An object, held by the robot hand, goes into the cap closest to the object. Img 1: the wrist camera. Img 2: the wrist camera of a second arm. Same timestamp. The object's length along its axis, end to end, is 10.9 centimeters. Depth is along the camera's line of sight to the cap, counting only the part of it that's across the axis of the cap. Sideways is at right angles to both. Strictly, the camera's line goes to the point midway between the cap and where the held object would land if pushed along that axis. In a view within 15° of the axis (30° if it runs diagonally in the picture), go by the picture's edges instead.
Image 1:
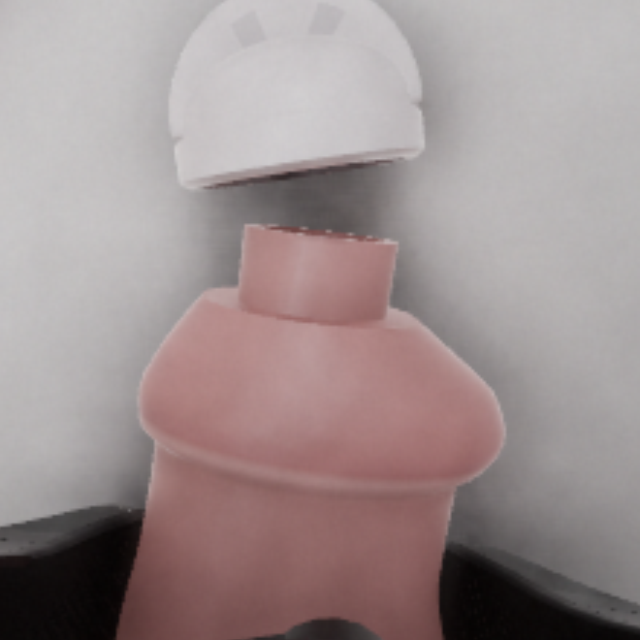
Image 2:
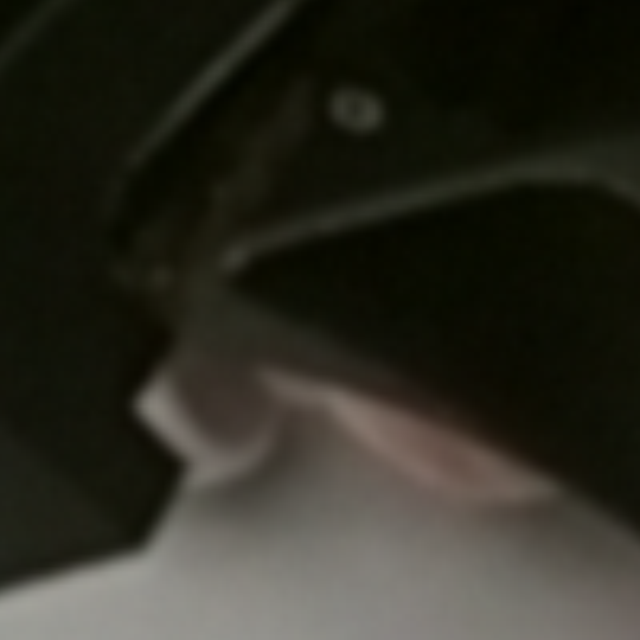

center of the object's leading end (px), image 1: (321, 233)
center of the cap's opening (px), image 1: (300, 174)
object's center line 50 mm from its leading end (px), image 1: (274, 585)
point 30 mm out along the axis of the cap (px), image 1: (328, 412)
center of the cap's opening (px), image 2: (218, 319)
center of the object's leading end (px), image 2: (306, 296)
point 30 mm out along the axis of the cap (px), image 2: (559, 235)
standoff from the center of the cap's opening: 7.2 mm
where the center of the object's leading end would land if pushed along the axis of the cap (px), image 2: (229, 318)
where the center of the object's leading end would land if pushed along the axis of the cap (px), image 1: (314, 172)
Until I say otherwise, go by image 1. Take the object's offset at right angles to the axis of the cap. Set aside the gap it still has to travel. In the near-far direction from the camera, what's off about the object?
It's too far from the camera.
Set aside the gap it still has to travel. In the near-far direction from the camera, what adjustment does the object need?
Move it nearer the camera.
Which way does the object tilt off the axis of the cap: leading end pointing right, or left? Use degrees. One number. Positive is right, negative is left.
14
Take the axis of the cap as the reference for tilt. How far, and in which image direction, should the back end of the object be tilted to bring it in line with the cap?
14° to the right
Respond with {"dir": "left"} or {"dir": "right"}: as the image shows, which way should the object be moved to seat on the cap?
{"dir": "left"}
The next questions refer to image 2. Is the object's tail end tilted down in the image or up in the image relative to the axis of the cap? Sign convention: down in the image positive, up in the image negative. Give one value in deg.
8
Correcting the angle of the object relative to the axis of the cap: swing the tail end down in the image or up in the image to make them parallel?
up
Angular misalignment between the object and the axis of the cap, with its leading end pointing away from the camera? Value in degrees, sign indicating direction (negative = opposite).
12
